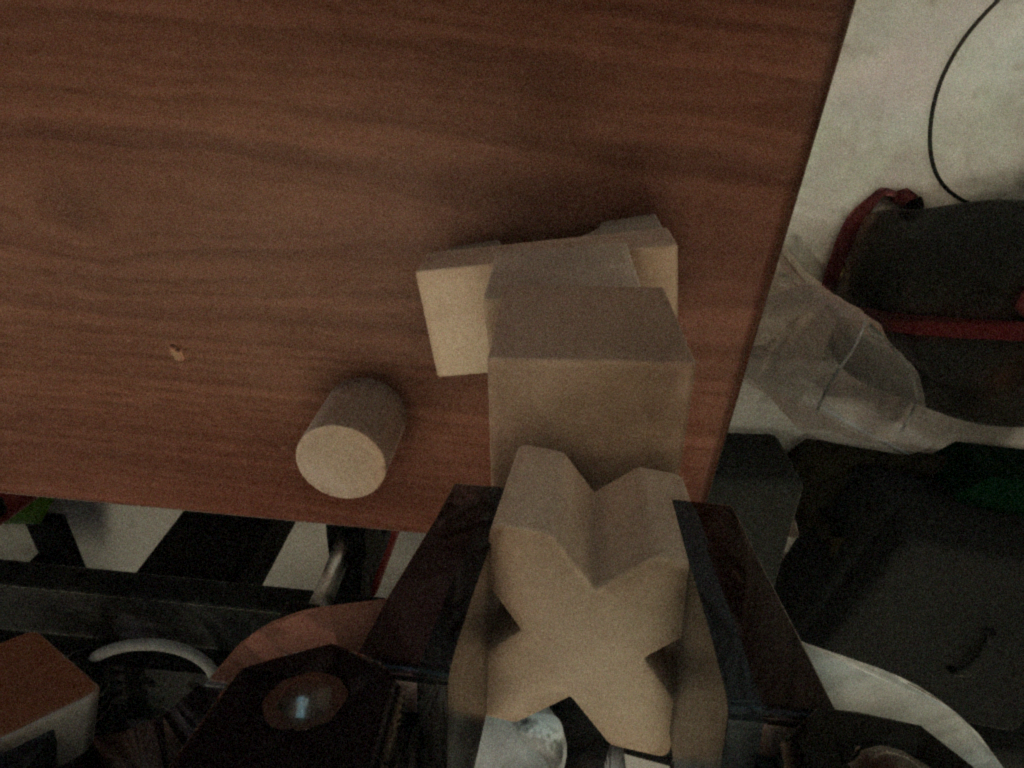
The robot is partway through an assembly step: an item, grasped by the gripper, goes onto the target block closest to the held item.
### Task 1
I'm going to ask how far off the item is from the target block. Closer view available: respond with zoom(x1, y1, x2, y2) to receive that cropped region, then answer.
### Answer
zoom(340, 228, 880, 768)
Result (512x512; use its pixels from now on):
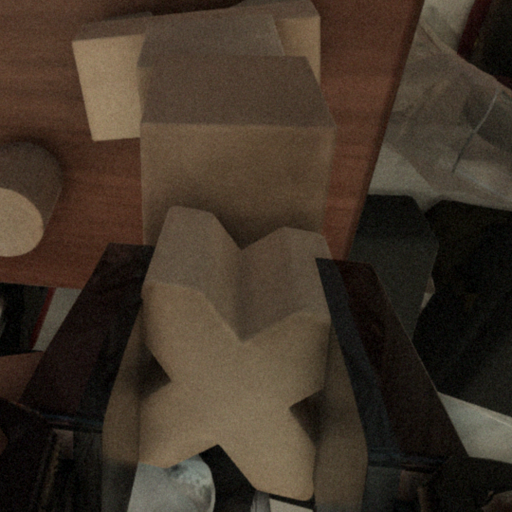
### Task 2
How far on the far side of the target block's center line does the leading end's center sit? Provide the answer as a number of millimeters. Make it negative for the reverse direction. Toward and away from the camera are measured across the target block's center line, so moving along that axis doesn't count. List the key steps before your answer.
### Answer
Leading end at [232, 289], target block at [233, 206]
Gap along the axis ≈ 8.1 mm
Pushed straight on, it lands at [230, 255]
Its miss has a component of 49.0 px to the far side
Scale that way ≈ 4.92 px/mm
Offset = 49.0 / 4.92 = 10.0 mm
=> 10.0
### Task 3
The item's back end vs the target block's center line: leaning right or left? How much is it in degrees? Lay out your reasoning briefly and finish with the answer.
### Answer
Leading end at [232, 289]
20 mm back along its center line: [230, 368]
If it were straight, that would be at [238, 404]
The difference has a component of 6.3 px left
At about 8.2 px/mm, that's 6.3 / 8.2 = 0.8 mm
Its back end leans asin(0.8 / 20) = 2° that way, so its leading end points right
=> 2° left
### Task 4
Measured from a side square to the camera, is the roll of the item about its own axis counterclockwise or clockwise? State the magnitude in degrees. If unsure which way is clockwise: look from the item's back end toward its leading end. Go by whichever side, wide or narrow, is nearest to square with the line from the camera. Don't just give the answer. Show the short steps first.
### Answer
Across its leading end, its midline runs from [157, 274] to [308, 305]
Square to the camera, that would run from [156, 285] to [310, 294]
So it's rolled about 9° clockwise
=> 9° clockwise
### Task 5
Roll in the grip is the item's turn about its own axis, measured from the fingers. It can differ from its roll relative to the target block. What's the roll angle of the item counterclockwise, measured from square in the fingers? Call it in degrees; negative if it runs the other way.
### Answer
-7
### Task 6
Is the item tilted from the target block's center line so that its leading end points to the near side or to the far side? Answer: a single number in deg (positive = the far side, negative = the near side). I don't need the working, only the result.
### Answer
16
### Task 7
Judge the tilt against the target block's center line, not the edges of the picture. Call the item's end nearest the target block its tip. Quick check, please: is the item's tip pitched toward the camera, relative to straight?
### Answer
No
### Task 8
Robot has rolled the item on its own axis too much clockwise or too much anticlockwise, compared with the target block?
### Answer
clockwise
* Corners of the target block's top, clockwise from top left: [138, 123], [340, 127], [316, 278], [143, 272]
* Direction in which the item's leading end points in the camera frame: [0.13, -0.24, 0.96]
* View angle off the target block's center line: 36°
